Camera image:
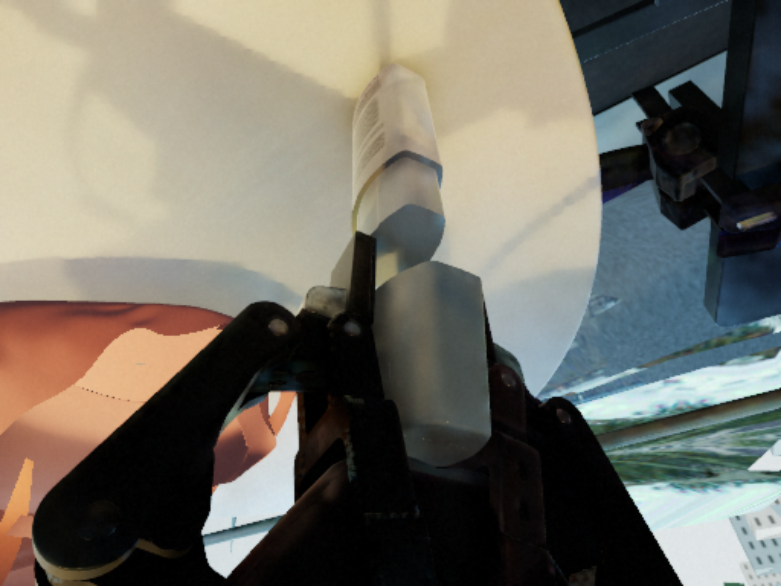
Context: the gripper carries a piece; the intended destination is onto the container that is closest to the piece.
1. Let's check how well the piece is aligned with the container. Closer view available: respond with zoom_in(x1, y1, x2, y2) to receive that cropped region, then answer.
zoom_in(180, 70, 640, 530)
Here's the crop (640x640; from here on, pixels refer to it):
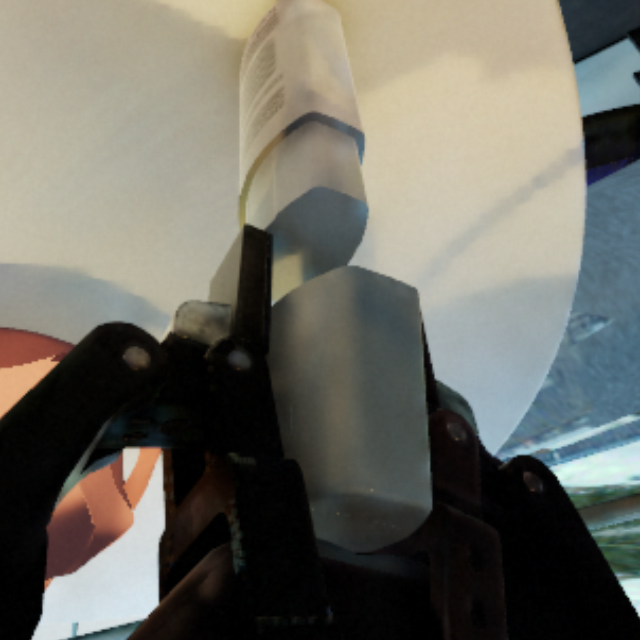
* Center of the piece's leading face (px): (328, 329)
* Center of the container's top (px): (303, 251)
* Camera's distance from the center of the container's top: 15.9 cm
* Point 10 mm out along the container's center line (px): (305, 281)
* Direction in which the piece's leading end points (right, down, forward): [0.05, -0.83, 0.56]
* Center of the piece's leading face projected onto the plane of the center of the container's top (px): (319, 242)
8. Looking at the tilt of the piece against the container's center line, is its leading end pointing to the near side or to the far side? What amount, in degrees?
7° to the near side
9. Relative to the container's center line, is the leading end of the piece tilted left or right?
Right
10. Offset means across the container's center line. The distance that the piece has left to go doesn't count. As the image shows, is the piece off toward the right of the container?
Yes
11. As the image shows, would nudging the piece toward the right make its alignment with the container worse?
Yes
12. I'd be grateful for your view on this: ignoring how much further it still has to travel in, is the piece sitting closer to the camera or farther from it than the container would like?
closer
